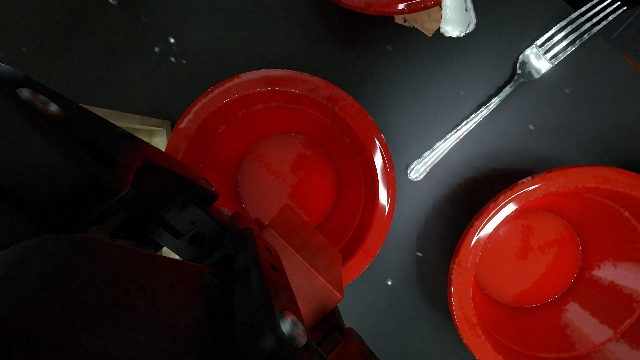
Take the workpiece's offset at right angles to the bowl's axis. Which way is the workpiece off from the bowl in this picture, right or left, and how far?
Right, 16.5 mm

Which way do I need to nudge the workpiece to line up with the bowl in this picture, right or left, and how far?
Left, 16.5 mm

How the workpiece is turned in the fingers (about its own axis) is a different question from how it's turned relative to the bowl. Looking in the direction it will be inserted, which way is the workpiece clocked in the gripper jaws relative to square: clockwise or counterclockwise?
Counterclockwise

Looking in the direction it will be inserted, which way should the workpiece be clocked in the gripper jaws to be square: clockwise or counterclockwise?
Clockwise

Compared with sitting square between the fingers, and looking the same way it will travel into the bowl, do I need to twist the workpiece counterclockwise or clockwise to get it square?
clockwise

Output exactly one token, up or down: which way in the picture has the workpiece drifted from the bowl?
down

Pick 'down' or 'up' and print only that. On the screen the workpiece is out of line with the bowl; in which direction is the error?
down
